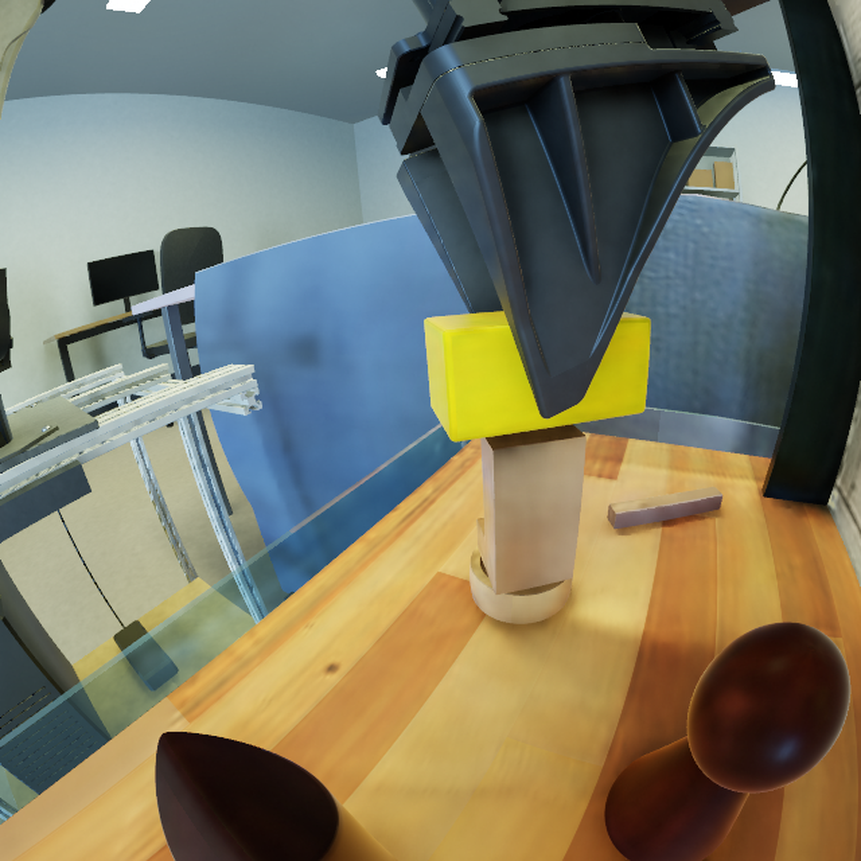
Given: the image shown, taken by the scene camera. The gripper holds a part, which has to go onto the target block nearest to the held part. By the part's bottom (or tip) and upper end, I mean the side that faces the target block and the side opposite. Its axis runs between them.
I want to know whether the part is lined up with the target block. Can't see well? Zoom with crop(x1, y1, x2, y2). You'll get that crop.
crop(400, 280, 680, 560)
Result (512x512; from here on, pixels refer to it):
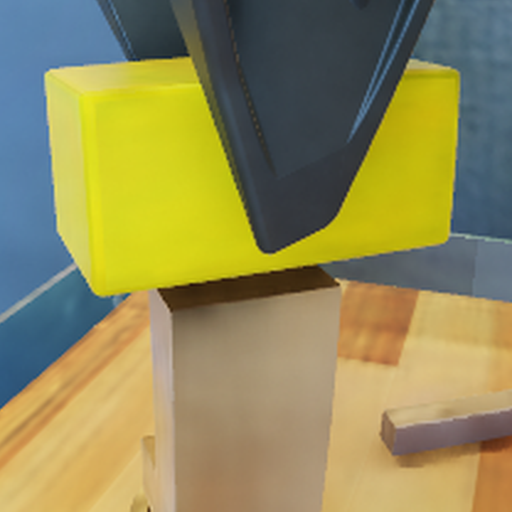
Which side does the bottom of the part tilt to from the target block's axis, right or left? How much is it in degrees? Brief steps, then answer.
Bottom at (253, 238)
10 mm back along its center line: (253, 179)
If it were straight, that would be at (252, 179)
The difference has a component of 0.8 px right
At about 6.27 px/mm, that's 0.8 / 6.27 = 0.1 mm
Its upper end leans asin(0.1 / 10) = 1° that way, so its bottom points left
Answer: left, 1°
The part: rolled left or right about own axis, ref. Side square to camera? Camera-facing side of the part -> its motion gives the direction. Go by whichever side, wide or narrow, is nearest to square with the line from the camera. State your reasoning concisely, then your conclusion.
Across its bottom, its midline runs from (73, 264) to (403, 217)
Square to the camera, that would run from (74, 236) to (431, 242)
So it's rolled about 24° right
Answer: right
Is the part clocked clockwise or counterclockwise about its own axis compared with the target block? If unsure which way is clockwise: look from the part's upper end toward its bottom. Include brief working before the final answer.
Across its bottom, its midline runs from (73, 264) to (403, 217)
Matched to the target block, that would run from (72, 261) to (407, 220)
So it's rolled about 2° counterclockwise
Answer: counterclockwise
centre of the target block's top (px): (244, 279)
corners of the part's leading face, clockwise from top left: (56, 234), (361, 195), (452, 244), (94, 301)
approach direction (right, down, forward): [0.09, 0.92, 0.38]
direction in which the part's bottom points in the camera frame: [0.08, 0.92, 0.38]
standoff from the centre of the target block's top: 7.3 mm
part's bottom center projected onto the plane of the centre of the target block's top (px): (253, 279)
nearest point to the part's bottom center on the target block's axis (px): (243, 238)
